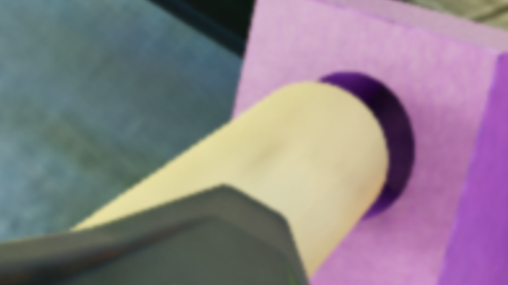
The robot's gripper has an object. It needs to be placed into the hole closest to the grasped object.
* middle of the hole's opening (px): (348, 146)
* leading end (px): (316, 153)
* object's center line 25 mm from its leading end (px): (271, 194)
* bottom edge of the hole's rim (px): (360, 220)
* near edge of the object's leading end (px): (386, 138)
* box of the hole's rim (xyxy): [285, 71, 414, 220]
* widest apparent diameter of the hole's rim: 150 px
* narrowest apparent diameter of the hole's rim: 128 px
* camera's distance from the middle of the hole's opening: 22.6 cm
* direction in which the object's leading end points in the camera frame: [0.35, -0.32, 0.88]
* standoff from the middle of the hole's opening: 10 mm
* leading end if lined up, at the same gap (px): (322, 150)
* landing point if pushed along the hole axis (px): (341, 149)
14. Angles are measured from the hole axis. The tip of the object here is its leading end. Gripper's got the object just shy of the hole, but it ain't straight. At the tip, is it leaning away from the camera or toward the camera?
Away
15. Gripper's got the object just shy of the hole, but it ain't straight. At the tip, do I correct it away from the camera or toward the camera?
Toward
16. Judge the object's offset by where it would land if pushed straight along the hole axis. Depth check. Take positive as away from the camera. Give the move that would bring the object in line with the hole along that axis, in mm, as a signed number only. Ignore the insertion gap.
-2
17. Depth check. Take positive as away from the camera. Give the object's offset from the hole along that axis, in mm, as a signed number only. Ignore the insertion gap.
+2
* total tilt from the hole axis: 17.1°
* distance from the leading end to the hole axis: 2 mm
